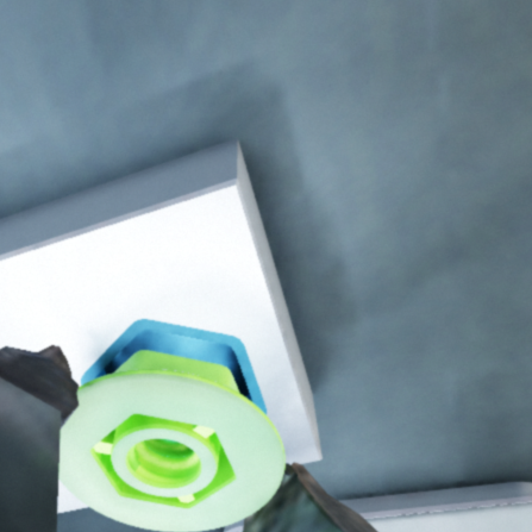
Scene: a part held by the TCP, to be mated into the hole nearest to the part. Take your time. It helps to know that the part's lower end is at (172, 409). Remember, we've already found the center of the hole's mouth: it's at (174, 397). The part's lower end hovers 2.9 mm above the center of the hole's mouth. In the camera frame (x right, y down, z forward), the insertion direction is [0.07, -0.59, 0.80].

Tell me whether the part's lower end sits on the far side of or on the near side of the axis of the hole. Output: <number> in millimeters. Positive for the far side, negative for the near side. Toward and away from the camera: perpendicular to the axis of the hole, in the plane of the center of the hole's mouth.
0

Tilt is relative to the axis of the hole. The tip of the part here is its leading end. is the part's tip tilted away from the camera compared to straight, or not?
no

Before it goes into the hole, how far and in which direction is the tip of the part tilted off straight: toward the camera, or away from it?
6.8° toward the camera

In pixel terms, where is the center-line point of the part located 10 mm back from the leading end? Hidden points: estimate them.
(165, 455)

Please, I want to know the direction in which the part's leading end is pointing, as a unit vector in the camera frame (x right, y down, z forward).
[0.10, -0.68, 0.73]

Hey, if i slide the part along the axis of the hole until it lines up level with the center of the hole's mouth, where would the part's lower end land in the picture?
(173, 398)

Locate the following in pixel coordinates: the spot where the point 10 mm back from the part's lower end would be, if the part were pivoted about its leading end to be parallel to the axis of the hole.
(166, 449)
